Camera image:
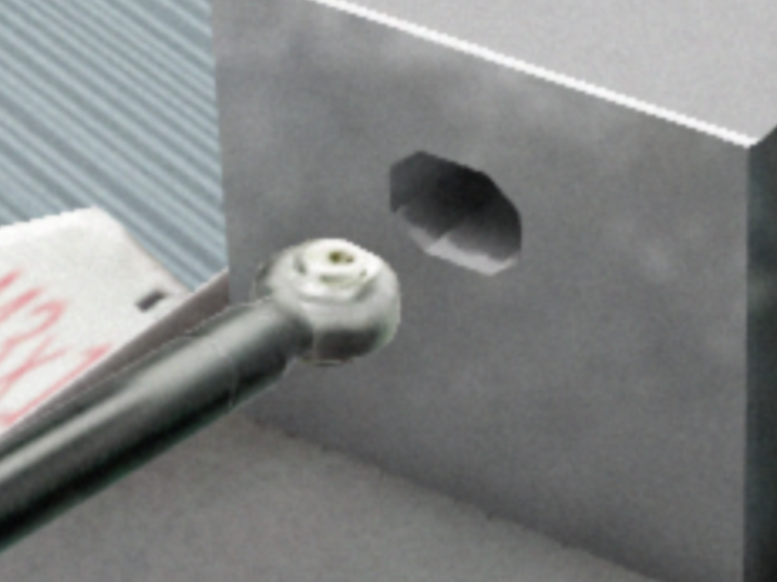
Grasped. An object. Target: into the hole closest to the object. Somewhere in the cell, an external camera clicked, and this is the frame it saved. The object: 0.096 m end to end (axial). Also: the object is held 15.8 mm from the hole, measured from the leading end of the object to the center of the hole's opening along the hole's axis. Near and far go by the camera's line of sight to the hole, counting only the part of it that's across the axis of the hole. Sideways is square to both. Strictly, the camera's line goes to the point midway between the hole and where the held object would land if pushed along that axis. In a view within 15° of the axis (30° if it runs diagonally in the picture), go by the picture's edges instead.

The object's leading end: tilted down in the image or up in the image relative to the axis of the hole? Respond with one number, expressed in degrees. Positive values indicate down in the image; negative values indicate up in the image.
5.1

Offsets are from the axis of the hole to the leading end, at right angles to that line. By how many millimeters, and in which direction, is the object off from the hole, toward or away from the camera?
7 mm toward the camera

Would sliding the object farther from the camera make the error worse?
No

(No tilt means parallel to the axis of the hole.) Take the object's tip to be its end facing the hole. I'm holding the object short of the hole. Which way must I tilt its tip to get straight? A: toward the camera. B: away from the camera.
A

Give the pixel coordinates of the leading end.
(369, 276)

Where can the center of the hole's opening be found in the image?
(454, 212)

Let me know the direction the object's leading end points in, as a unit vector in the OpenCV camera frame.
[0.55, -0.30, 0.78]

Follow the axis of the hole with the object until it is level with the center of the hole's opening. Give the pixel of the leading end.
(504, 167)
